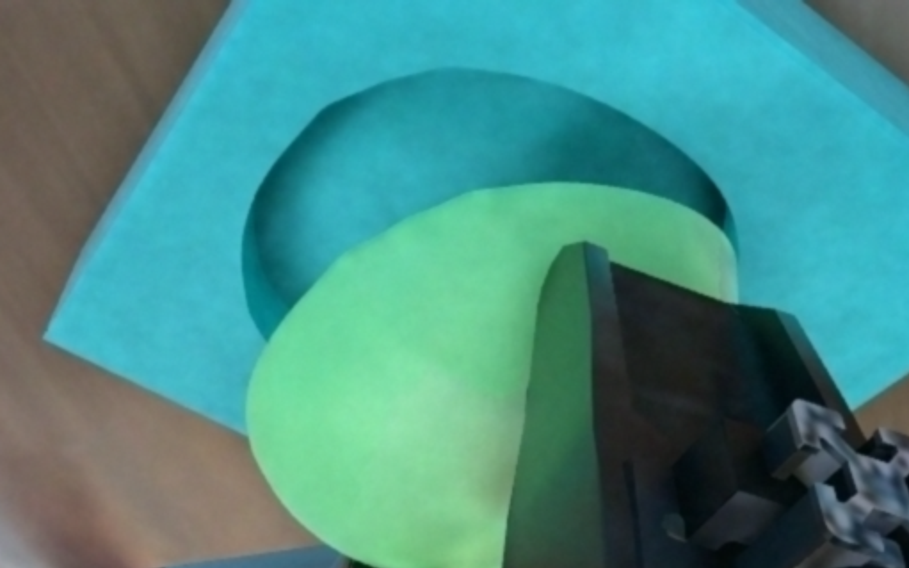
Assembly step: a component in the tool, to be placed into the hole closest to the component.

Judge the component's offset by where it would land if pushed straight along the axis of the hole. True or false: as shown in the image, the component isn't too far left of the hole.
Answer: True
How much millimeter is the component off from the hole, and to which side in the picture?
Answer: 1 mm to the right
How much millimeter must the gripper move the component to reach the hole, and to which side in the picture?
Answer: 1 mm to the left
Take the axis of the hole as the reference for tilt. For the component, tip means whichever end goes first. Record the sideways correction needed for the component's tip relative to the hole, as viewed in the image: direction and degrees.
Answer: Right, 20°
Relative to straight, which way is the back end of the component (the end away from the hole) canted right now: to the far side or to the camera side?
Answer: Far side
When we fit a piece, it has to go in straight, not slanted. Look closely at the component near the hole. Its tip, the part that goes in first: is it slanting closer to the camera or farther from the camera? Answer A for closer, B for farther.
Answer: A
